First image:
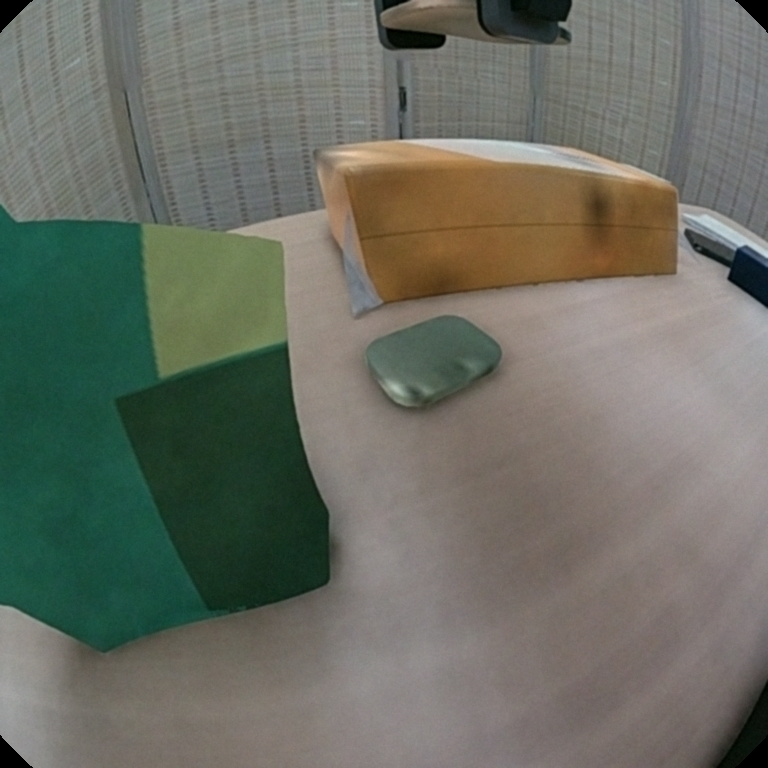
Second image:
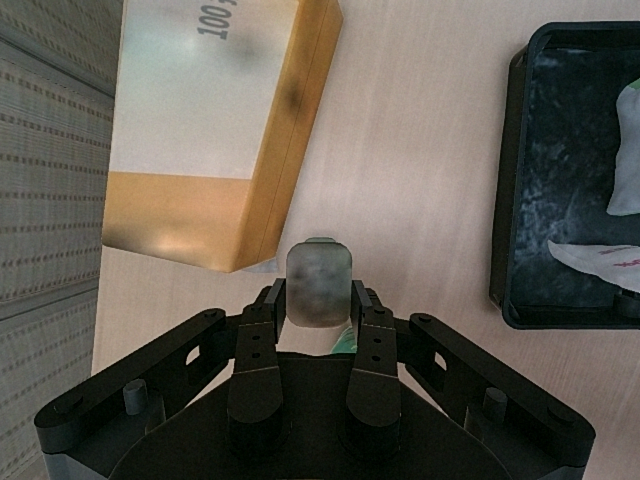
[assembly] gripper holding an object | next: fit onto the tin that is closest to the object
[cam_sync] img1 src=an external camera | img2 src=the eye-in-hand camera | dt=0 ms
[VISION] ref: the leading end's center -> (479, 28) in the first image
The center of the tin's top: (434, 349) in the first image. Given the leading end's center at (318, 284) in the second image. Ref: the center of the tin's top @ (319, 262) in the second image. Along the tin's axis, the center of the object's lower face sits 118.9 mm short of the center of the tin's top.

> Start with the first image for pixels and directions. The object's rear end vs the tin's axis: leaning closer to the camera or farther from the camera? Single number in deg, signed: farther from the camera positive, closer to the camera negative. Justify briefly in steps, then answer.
Leading end at (479, 28)
10 mm back along its center line: (478, 0)
If it were straight, that would be at (478, 0)
The difference has a component of 0.1 px closer to the camera
At about 0.83 px/mm, that's 0.1 / 0.83 = 0.1 mm
Its rear end leans asin(0.1 / 10) = 1° that way, so its leading end points farther from the camera
Final answer: -1
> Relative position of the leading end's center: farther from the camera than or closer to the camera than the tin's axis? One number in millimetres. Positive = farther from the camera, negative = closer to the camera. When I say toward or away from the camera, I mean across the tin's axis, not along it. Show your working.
The first image: leading end at (479, 28), tin at (434, 349)
The second image: leading end at (318, 284), tin at (319, 262)
Let g be the gap along the axis, d the offset away from the first image's camera, and s the offset to the right in the first image
s ≈ 10.9 mm
In the first image it looks 96.4 mm out along the axis: 0.78 g + 0.63 d - 0.03 s = 96.4
In the second image it looks 0.7 mm across the axis (right is positive): -0.82 d + 0.58 s = 0.7
Solving: g = 118.5 mm, d = 6.9 mm
Final answer: 6.9
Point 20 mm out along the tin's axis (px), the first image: (436, 307)
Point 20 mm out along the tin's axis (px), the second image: (319, 266)
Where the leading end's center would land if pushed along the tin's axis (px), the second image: (321, 250)
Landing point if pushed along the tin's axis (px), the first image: (461, 341)
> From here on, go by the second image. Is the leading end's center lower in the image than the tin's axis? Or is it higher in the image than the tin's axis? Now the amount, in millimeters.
Higher, 12.7 mm
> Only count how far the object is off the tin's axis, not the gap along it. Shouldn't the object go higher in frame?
No
